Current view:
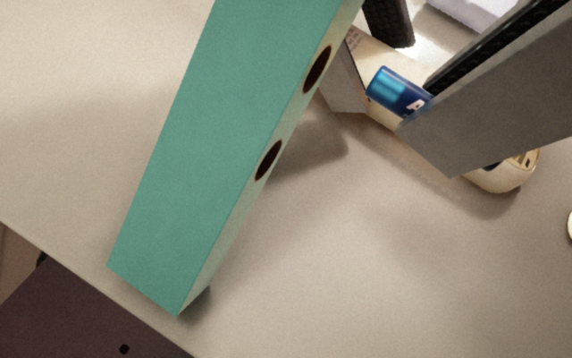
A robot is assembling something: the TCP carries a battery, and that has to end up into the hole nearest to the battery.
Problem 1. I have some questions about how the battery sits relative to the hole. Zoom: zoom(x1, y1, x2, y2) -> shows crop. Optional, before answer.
zoom(270, 0, 450, 180)
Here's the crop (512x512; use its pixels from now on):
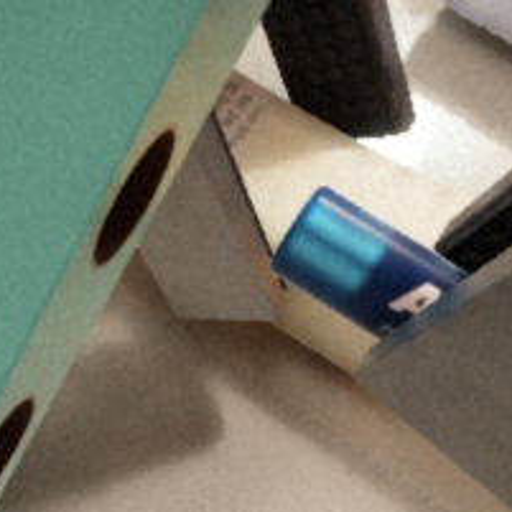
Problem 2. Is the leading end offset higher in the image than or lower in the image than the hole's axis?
higher
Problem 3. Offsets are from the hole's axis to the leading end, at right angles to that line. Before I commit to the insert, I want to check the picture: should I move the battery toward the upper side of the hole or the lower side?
Move it toward the lower side in the picture.
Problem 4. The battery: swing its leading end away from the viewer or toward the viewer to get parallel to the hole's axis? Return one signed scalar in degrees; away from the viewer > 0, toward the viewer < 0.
2.1
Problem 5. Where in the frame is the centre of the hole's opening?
(134, 199)
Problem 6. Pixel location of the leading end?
(292, 225)
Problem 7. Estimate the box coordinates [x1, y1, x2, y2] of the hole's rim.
[94, 129, 174, 265]
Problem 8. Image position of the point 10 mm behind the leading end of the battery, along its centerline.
(373, 276)
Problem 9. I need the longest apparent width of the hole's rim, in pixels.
154 px
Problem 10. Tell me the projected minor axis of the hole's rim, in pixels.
32 px
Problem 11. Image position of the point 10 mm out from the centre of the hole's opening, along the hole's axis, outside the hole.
(214, 245)
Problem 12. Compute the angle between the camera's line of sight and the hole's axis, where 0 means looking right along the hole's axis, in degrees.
77.7°
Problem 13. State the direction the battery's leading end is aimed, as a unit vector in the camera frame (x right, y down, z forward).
[-0.83, -0.55, 0.10]
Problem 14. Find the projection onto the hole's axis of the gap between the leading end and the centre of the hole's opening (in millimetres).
16 mm
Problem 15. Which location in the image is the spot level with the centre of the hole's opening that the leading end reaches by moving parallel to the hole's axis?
(165, 152)
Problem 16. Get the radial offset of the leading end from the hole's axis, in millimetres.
6 mm
